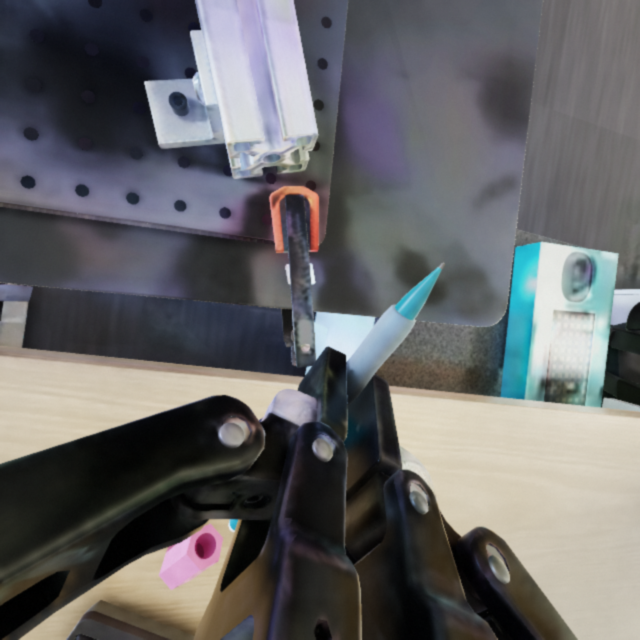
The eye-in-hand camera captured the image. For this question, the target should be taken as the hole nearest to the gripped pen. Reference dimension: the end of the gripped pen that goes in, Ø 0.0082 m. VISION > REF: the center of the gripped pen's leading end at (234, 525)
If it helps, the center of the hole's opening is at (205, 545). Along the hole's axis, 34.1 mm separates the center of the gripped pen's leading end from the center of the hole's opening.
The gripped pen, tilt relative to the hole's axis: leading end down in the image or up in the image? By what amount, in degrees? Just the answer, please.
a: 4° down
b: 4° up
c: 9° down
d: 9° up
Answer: a
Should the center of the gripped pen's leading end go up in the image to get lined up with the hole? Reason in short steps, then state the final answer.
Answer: Leading end at (234, 525), hole at (205, 545)
Gap along the axis ≈ 34.1 mm
Pushed straight in, it lands at (203, 548)
Its miss has a component of 3.3 px down in the image
Scale that way ≈ 2.29 px/mm
Offset = 3.3 / 2.29 = 1.4 mm
Answer: yes
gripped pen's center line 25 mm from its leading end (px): (255, 499)
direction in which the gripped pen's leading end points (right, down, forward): [-0.50, 0.76, 0.42]
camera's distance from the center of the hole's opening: 21.2 cm
